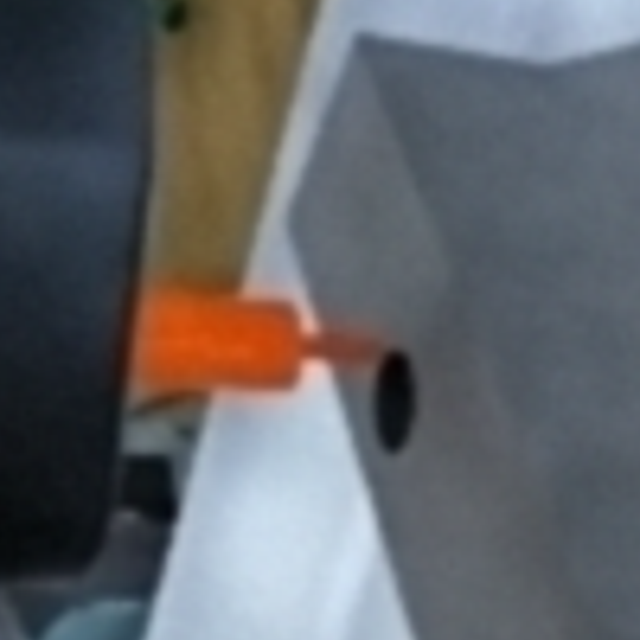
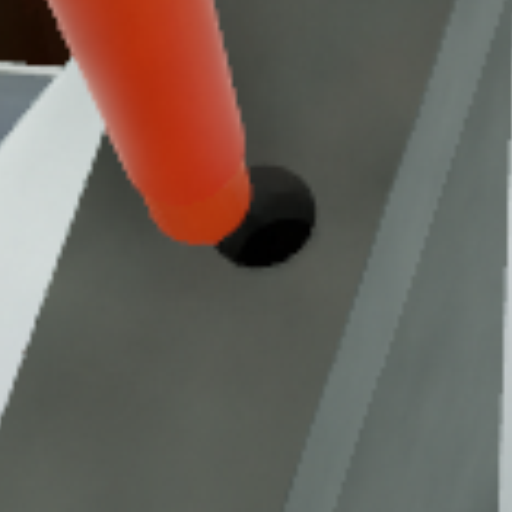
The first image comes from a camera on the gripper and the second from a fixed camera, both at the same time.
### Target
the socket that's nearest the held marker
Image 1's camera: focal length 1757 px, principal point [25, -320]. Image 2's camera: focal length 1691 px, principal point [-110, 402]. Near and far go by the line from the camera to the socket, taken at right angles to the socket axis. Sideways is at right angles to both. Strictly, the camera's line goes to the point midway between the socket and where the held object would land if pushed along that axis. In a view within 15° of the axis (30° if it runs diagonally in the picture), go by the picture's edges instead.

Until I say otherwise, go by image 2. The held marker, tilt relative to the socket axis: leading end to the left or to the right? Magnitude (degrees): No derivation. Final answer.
4° left
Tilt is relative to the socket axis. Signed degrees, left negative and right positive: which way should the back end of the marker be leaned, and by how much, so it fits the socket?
-4°
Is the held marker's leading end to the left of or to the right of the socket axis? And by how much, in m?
0.0042 m left
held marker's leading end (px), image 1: [383, 351]
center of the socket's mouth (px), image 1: [393, 400]
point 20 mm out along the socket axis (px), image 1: [193, 373]
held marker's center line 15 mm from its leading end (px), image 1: [233, 343]
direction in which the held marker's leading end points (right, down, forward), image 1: [0.98, 0.12, 0.17]
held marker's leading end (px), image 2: [212, 234]
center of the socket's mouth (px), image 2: [260, 215]
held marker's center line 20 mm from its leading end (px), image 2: [182, 146]
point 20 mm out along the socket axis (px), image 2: [216, 128]
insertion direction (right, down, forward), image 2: [0.36, 0.23, 0.90]
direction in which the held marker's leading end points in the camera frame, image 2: [0.29, 0.23, 0.93]
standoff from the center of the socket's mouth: 0.0012 m
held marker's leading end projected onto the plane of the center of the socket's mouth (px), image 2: [215, 239]
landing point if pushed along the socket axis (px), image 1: [395, 353]
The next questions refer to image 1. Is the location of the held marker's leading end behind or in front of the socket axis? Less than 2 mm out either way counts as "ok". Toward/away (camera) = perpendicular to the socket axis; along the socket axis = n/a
ok
